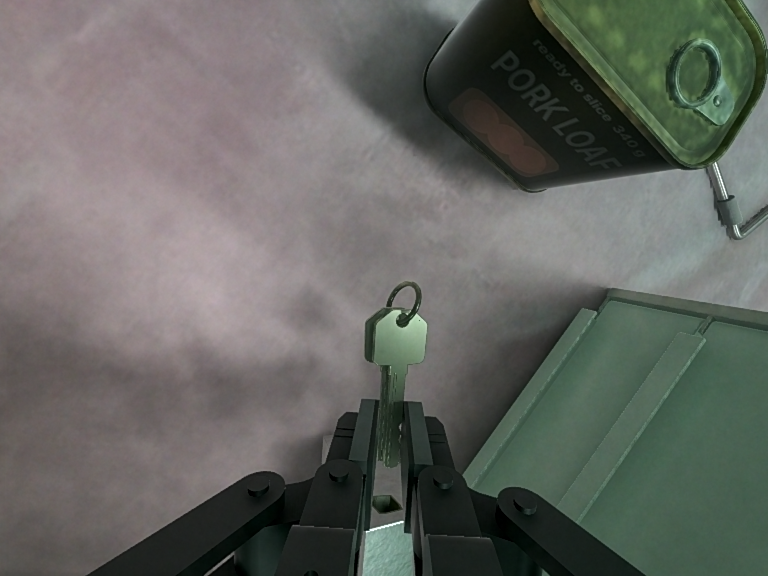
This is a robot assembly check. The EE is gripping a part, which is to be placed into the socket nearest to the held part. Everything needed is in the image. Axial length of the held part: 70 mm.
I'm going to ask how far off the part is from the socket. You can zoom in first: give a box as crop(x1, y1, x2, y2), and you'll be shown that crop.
crop(250, 366, 460, 576)
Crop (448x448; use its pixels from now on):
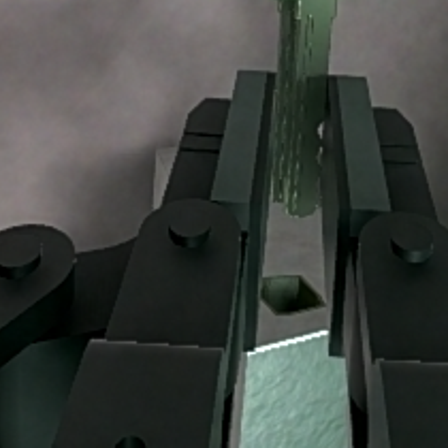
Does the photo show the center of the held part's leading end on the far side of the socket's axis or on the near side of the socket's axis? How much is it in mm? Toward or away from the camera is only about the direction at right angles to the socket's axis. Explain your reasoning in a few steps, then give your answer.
Leading end at [291, 209], socket at [286, 293]
Gap along the axis ≈ 20.0 mm
Pushed straight in, it lands at [282, 311]
Its miss has a component of 18.7 px to the near side
Scale that way ≈ 3.99 px/mm
Offset = 18.7 / 3.99 = 4.7 mm
Answer: near side, 4.7 mm
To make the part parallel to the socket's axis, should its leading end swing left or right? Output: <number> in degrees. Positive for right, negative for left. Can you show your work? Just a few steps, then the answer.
Leading end at [291, 209]
30 mm back along its center line: [302, 47]
If it were straight, that would be at [306, 48]
The difference has a component of 4.0 px left
At about 5.78 px/mm, that's 4.0 / 5.78 = 0.7 mm
Its back end leans asin(0.7 / 30) = 1° that way, so its leading end points right
Answer: -1
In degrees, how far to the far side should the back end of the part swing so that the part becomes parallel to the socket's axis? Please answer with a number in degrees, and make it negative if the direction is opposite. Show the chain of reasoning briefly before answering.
Leading end at [291, 209]
30 mm back along its center line: [302, 47]
If it were straight, that would be at [306, 48]
The difference has a component of 0.2 px to the far side
At about 2.31 px/mm, that's 0.2 / 2.31 = 0.1 mm
Its back end leans asin(0.1 / 30) = 0° that way
Answer: 0
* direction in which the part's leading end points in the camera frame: [-0.06, 0.99, 0.12]
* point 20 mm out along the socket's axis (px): [296, 193]
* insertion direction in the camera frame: [-0.08, 0.99, 0.12]
